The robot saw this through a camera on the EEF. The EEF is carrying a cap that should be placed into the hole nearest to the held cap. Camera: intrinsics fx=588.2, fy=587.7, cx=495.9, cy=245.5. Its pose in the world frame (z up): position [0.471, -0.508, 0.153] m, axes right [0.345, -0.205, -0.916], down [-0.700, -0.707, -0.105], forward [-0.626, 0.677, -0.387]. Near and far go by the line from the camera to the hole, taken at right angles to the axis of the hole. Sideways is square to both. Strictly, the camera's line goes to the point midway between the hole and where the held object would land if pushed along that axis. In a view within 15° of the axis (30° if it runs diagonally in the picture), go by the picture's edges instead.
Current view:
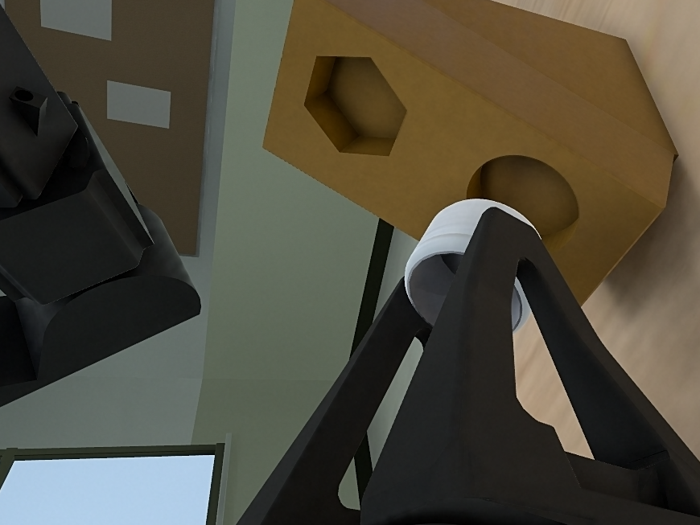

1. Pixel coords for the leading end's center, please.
x=488, y=246
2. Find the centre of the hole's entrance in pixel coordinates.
x=521, y=208
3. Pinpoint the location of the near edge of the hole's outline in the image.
x=546, y=163
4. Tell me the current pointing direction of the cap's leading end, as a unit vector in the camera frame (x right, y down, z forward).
[0.26, -0.58, 0.77]
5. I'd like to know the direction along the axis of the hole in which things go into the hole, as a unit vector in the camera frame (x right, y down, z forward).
[0.31, -0.55, 0.78]
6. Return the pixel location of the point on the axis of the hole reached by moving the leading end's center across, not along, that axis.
x=497, y=252
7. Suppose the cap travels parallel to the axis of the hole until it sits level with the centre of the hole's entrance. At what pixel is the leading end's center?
x=513, y=203
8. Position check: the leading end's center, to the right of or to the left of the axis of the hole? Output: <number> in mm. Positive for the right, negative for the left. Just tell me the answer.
-3
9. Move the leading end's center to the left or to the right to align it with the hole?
right
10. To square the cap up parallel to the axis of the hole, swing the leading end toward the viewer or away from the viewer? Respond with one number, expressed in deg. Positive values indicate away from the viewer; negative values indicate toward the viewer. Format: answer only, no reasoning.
1
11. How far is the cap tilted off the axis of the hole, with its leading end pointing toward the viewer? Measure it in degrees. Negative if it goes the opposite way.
1
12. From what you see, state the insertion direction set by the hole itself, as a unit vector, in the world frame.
[0.00, 0.85, -0.52]
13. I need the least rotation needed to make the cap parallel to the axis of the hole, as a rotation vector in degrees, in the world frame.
[-3, 1, 1]
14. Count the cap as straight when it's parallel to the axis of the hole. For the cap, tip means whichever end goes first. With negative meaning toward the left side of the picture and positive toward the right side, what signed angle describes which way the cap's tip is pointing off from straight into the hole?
-3°
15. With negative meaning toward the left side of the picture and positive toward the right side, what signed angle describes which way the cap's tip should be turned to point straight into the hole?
+3°
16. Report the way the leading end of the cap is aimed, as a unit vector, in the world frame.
[0.02, 0.88, -0.48]
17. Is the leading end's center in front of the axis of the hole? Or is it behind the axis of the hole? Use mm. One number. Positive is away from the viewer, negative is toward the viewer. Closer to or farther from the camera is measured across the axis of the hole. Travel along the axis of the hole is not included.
0
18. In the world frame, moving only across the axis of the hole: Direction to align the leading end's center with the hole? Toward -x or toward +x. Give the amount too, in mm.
0 mm
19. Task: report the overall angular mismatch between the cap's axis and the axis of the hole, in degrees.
3°
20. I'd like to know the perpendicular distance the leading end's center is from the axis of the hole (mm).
3 mm
